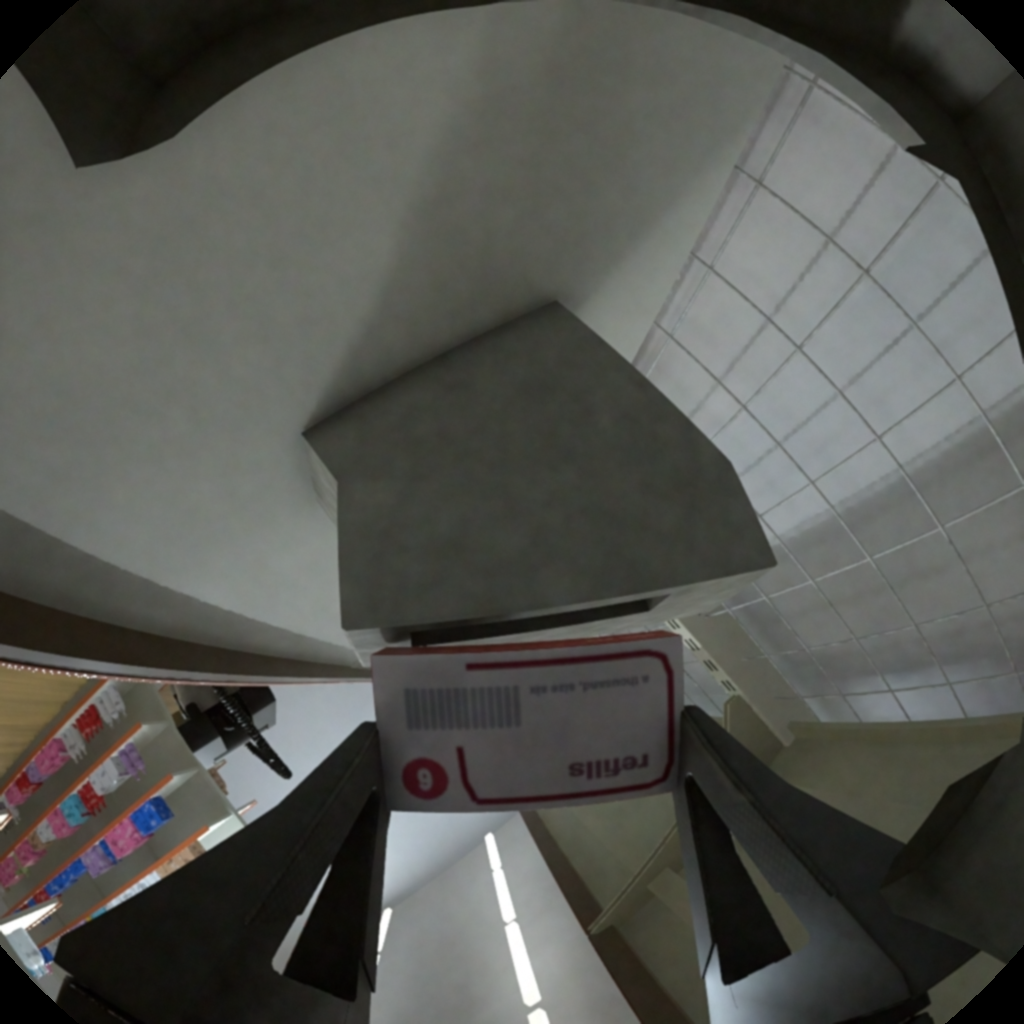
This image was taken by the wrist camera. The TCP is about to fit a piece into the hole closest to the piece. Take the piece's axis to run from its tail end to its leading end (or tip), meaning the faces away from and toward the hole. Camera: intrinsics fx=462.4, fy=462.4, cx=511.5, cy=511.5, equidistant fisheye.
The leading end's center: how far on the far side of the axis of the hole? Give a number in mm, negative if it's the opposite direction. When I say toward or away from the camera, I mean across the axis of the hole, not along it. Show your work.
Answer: Leading end at [527, 645], hole at [546, 622]
Gap along the axis ≈ 7.4 mm
Pushed straight in, it lands at [520, 613]
Its miss has a component of 14.5 px closer to the camera
Scale that way ≈ 1.13 px/mm
Offset = 14.5 / 1.13 = 12.8 mm
So: -12.8
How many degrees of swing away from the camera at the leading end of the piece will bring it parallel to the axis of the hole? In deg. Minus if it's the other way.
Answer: 19
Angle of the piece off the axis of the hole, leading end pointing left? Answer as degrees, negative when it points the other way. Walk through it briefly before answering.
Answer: Leading end at [527, 645]
30 mm back along its center line: [534, 773]
If it were straight, that would be at [557, 781]
The difference has a component of 23.0 px left
At about 4.71 px/mm, that's 23.0 / 4.71 = 4.9 mm
Its tail end leans asin(4.9 / 30) = 9° that way, so its leading end points right
So: -9
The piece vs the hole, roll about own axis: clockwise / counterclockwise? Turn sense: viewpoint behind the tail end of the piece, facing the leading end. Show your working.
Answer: Across its leading end, its midline runs from [378, 650] to [672, 631]
Matched to the hole, that would run from [372, 654] to [658, 629]
So it's rolled about 13° counterclockwise
So: counterclockwise
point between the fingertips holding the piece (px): [531, 737]
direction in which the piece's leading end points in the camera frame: [-0.06, -0.99, 0.16]
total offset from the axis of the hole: 14.0 mm
